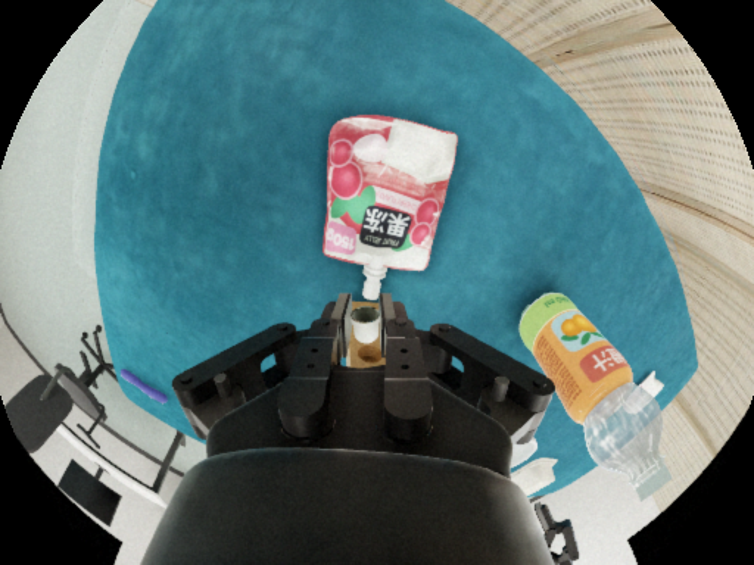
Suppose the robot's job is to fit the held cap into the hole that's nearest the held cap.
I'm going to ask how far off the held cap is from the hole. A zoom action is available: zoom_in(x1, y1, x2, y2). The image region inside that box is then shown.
zoom_in(280, 280, 430, 430)
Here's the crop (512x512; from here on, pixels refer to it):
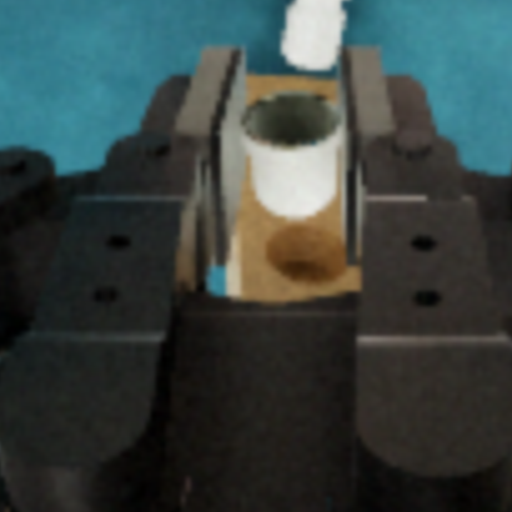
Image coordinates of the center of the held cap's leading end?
(295, 194)
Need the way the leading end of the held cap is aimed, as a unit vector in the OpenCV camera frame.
[0.02, 0.87, 0.49]
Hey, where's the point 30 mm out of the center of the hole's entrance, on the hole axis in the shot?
(330, 127)
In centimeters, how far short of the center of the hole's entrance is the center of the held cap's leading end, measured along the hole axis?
1.8 cm
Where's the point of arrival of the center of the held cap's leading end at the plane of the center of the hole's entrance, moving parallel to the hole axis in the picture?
(284, 265)
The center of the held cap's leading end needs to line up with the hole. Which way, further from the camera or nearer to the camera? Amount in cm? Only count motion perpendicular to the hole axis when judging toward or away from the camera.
0.5 cm further
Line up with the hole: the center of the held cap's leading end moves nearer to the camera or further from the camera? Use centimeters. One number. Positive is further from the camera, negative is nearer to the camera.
0.5
